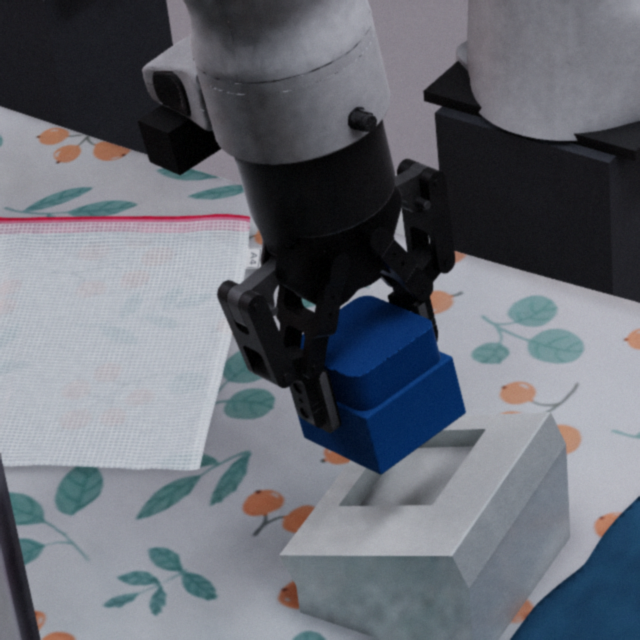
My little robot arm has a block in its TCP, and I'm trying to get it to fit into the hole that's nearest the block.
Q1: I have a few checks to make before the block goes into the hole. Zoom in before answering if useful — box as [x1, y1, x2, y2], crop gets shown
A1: [200, 290, 550, 640]
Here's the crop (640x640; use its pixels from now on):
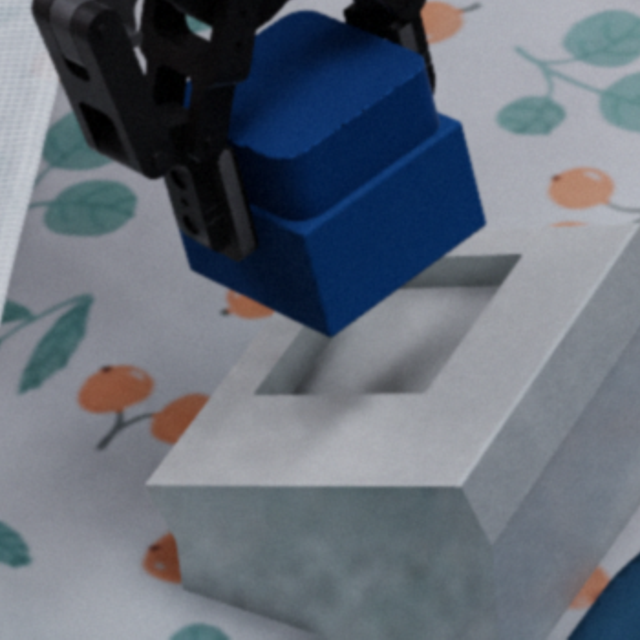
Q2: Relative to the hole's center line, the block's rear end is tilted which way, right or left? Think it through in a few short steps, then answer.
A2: Leading end at (338, 248)
50 mm back along its center line: (300, 107)
If it were straight, that would be at (267, 111)
The difference has a component of 31.0 px right
At about 3.52 px/mm, that's 31.0 / 3.52 = 8.8 mm
Its rear end leans asin(8.8 / 50) = 10° that way, so its leading end points left
Answer: Right
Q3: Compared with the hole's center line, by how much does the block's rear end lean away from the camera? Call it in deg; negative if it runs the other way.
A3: -6
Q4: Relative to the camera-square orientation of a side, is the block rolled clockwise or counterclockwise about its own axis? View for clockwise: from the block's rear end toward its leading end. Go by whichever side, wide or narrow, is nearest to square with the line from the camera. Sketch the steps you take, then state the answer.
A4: Across its leading end, its midline runs from (258, 305) to (415, 192)
Square to the camera, that would run from (233, 277) to (443, 220)
So it's rolled about 34° counterclockwise
Answer: Counterclockwise
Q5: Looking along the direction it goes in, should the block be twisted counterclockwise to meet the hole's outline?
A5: Yes.
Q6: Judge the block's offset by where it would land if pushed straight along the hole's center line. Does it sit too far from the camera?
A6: No.
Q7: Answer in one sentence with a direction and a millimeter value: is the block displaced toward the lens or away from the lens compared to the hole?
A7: It is displaced 15.7 mm toward the lens.
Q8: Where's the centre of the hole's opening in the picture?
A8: (387, 324)
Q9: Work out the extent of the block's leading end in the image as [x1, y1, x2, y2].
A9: [189, 161, 489, 340]
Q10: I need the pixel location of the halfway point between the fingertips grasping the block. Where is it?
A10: (315, 177)
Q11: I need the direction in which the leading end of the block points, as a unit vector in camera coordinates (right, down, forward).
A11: [0.23, 0.82, 0.52]
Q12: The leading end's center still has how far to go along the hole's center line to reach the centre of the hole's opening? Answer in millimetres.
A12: 38.9 mm
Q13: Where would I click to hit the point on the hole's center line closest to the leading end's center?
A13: (334, 221)
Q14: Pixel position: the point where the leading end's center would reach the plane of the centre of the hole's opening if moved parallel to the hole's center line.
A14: (392, 352)
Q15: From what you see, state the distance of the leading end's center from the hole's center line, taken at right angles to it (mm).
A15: 15.9 mm
